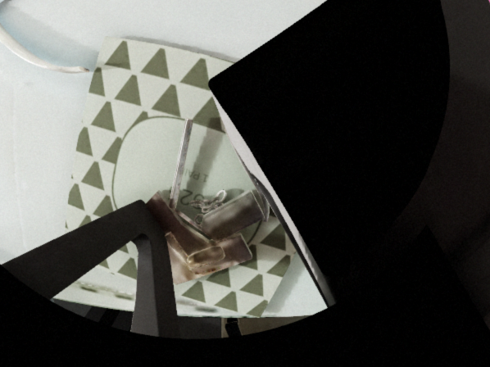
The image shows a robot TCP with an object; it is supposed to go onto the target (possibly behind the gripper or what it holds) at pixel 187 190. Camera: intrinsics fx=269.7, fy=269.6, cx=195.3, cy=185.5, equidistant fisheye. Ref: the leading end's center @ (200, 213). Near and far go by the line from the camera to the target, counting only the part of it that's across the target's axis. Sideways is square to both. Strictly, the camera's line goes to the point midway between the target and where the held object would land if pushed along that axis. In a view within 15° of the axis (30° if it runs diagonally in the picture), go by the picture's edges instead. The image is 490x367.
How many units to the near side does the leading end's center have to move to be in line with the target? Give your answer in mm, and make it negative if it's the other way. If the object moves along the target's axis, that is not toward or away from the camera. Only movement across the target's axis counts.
6
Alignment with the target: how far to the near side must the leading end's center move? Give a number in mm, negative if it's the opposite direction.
6
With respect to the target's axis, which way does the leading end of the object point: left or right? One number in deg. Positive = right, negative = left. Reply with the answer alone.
0
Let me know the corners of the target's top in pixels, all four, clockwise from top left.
(103, 31), (354, 105), (260, 321), (62, 253)
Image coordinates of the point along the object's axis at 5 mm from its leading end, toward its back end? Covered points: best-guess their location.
(199, 218)
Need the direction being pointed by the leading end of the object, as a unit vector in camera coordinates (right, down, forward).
[0.12, -0.26, 0.96]
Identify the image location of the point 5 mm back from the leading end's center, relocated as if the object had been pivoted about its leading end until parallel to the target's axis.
(199, 218)
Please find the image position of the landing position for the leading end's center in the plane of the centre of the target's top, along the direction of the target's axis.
(201, 212)
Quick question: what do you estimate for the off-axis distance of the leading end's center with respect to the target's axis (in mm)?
10
